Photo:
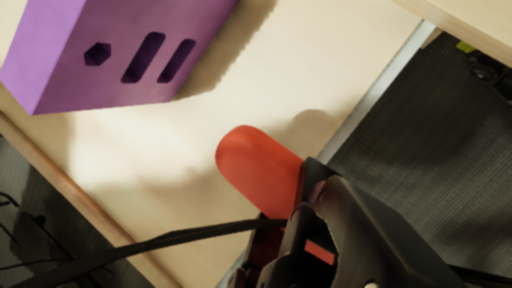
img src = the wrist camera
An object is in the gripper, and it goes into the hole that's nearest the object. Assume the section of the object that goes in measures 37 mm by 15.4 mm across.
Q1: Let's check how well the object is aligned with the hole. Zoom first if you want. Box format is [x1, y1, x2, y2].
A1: [50, 0, 330, 280]
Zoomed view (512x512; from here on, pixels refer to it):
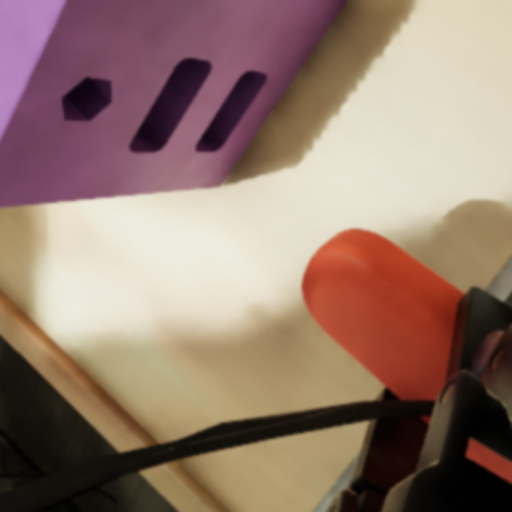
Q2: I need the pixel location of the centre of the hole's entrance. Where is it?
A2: (170, 107)
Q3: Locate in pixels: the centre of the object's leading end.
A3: (316, 256)
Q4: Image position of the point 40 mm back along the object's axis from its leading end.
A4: (419, 339)
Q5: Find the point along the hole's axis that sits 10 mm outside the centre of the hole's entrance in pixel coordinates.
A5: (190, 128)
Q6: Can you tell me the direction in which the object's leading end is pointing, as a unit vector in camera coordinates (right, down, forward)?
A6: [-0.78, -0.61, 0.15]
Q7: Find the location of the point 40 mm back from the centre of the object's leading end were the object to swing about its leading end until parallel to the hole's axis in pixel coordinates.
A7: (408, 351)
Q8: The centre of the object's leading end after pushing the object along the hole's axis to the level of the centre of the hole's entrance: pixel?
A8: (171, 106)
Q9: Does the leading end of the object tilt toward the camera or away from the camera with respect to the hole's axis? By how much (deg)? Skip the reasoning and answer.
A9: 0°
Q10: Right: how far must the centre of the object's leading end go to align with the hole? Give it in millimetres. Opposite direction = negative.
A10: -0.4
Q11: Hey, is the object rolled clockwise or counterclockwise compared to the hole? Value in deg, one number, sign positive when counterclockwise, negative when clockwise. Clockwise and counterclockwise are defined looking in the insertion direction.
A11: +21
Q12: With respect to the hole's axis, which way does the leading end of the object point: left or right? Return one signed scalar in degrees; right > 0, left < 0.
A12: -7
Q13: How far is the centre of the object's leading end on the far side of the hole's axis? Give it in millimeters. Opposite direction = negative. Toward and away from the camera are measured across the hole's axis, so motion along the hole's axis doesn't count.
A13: -0.1
